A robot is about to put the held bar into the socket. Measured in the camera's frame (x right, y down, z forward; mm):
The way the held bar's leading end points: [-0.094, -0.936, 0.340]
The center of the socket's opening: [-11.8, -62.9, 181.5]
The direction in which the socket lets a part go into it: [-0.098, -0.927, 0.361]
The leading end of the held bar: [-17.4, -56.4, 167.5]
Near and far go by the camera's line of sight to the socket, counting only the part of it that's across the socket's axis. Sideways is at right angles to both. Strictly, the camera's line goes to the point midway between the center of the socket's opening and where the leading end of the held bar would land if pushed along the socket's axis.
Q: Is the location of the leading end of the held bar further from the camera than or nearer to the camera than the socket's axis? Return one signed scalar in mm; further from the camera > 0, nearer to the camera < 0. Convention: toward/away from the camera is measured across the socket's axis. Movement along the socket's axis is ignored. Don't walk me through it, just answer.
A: -10.5
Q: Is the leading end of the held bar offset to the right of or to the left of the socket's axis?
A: left
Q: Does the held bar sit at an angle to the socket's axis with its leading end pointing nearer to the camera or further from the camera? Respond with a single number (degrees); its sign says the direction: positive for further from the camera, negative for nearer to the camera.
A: -1.3
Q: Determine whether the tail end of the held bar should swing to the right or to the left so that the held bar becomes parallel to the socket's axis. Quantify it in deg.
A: right, 0.2°
